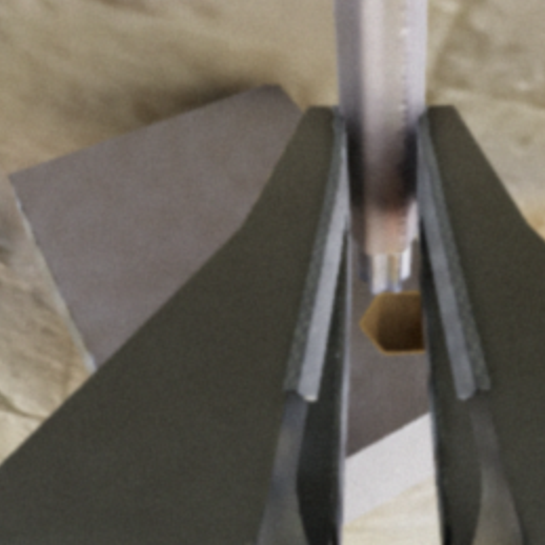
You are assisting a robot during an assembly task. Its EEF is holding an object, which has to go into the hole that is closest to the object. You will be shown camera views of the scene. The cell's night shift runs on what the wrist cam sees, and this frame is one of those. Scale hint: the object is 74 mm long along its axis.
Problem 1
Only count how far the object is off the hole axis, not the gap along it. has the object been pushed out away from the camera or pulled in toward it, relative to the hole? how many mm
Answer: pulled in toward the camera, 6.6 mm
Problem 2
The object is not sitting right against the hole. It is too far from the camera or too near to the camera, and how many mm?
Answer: Too near to the camera, by 6.6 mm.
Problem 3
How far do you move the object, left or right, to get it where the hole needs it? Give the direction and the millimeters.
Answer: 3.9 mm right
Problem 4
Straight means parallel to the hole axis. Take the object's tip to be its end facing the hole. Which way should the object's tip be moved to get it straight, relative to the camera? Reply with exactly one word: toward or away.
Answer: toward
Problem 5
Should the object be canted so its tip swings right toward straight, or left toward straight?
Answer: Left
